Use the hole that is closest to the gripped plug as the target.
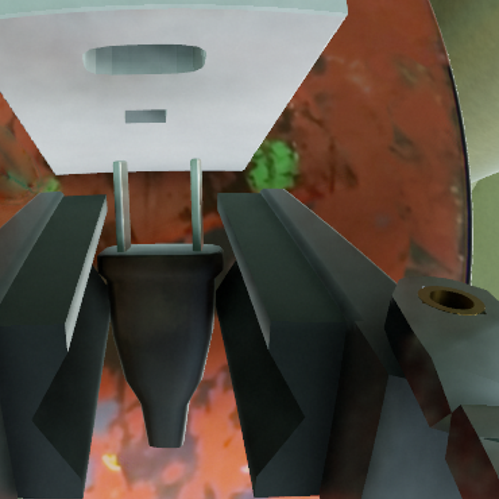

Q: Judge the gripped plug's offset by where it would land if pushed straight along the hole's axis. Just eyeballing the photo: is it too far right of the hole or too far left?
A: It's too far right.

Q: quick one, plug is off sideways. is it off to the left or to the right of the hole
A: to the right

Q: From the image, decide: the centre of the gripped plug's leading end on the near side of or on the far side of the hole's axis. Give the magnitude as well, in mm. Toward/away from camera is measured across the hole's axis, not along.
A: 4 mm to the near side

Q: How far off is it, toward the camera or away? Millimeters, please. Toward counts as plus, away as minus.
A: +4 mm

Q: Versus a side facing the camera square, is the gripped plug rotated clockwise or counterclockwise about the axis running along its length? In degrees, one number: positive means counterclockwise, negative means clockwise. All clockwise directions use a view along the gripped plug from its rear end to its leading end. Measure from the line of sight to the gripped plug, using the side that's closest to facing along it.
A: 8

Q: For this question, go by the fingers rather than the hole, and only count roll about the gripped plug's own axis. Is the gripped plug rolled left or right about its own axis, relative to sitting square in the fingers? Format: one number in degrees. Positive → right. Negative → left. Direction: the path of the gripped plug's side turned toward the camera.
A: -8

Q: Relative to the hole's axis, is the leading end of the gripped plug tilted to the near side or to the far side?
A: Near side

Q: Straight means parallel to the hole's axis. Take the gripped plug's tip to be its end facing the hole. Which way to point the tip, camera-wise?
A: Away from the camera.

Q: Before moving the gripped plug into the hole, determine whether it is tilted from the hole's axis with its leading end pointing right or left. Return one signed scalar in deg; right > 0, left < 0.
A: -1

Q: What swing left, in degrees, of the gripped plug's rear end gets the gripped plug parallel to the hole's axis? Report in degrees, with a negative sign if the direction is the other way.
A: 1

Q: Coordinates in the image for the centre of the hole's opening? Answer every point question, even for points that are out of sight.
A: (144, 60)

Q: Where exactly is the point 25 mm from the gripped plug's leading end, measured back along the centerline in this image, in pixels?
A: (162, 297)

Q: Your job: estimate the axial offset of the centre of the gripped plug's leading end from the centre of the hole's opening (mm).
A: 21

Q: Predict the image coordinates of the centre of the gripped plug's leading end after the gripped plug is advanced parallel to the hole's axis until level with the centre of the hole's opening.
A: (154, 50)

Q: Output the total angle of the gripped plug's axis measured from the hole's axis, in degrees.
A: 15
